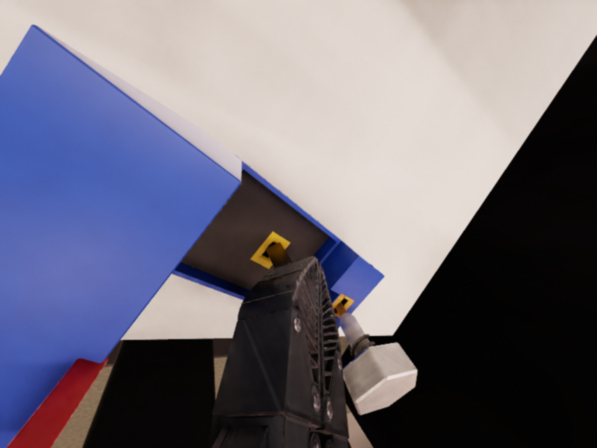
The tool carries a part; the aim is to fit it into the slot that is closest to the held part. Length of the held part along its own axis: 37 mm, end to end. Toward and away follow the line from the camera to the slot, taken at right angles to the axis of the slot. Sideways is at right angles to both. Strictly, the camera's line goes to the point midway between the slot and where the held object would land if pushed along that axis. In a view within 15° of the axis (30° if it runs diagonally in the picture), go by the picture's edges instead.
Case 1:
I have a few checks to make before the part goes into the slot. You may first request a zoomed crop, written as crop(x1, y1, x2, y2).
crop(230, 190, 330, 290)
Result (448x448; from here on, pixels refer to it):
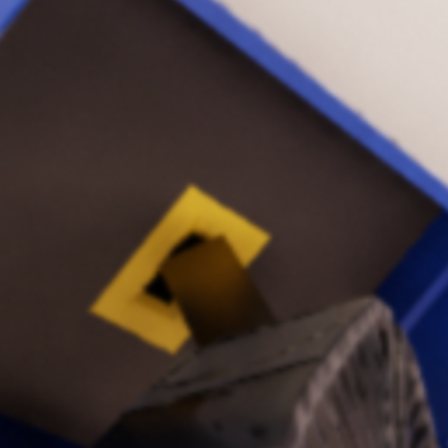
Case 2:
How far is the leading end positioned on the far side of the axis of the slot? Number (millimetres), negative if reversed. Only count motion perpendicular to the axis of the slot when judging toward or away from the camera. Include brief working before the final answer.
Leading end at x=194, y=258, slot at x=182, y=273
Gap along the axis ≈ 0.7 mm
Pushed straight in, it lands at x=193, y=256
Its miss has a component of 9.5 px towards the camera
Scale that way ≈ 5.11 px/mm
Offset = 9.5 / 5.11 = 1.9 mm
=> -1.9
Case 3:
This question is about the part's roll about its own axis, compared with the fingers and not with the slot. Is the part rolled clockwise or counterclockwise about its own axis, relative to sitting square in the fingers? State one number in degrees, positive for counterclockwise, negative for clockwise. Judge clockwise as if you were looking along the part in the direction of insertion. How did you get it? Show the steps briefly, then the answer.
Across its leading end, its midline runs from x=161, y=273 to x=226, y=243
Square in the fingers, that would run from x=165, y=280 to x=223, y=237
So it's rolled about 14° clockwise
=> -14
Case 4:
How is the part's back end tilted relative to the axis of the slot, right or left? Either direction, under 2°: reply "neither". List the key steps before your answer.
Leading end at x=194, y=258
20 mm back along its center line: x=233, y=329
If it were straight, that would be at x=232, y=327
The difference has a component of 0.2 px right
At about 7.09 px/mm, that's 0.2 / 7.09 = 0.0 mm
Its back end leans asin(0.0 / 20) = 0° that way
=> neither
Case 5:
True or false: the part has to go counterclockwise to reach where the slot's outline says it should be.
True.
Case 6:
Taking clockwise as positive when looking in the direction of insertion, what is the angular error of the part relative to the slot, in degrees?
31°
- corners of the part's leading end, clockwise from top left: x=157, y=263, x=222, y=233, x=230, y=253, x=166, y=284
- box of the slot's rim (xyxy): [135, 228, 227, 317]
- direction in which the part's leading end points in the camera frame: [-0.38, -0.41, 0.83]
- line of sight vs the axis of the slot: 35°
